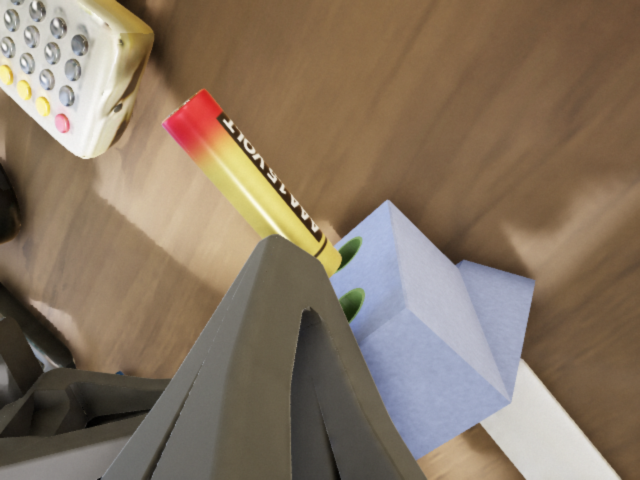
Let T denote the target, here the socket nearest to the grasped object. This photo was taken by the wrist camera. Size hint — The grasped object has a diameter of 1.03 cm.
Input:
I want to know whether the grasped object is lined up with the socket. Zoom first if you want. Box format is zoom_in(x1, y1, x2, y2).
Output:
zoom_in(140, 120, 420, 400)
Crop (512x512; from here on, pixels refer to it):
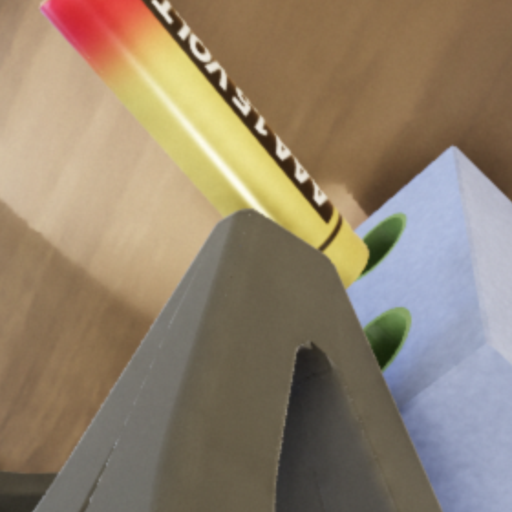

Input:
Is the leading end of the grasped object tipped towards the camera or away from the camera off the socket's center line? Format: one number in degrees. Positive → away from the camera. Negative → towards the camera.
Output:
8

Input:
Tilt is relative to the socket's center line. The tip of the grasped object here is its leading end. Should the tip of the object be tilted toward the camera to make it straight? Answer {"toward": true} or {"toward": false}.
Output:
{"toward": true}

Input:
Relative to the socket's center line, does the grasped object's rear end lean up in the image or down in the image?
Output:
Up

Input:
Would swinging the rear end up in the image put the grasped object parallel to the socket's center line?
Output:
No

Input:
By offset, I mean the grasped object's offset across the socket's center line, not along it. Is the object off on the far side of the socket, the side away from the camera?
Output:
Yes
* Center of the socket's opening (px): (370, 351)
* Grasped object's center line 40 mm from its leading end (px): (106, 7)
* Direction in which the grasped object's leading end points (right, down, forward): [0.59, 0.71, 0.39]
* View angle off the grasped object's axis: 64°
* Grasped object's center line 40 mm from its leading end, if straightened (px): (69, 42)
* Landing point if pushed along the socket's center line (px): (387, 324)
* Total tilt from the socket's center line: 10°
